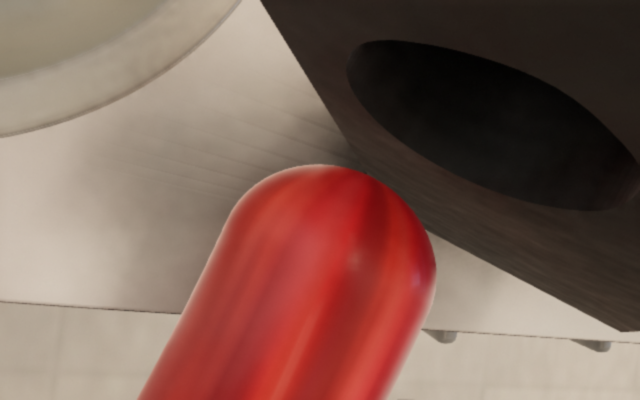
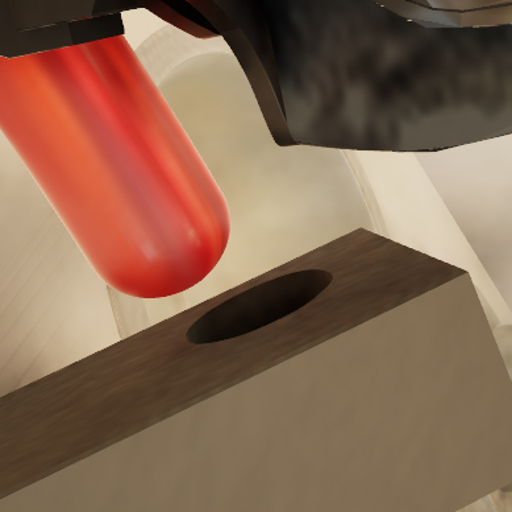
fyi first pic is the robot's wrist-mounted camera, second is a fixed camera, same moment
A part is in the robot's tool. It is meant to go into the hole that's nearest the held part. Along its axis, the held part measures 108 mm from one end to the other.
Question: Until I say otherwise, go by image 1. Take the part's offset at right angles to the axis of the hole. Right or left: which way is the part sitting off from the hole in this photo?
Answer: left
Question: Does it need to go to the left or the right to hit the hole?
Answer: right
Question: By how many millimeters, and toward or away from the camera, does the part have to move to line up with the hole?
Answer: 9.3 mm toward the camera.
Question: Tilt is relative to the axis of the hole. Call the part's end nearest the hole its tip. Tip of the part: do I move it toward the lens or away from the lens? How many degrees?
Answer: Away from the lens, 12°
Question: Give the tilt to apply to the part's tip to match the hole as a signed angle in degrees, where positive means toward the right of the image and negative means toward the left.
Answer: -5°
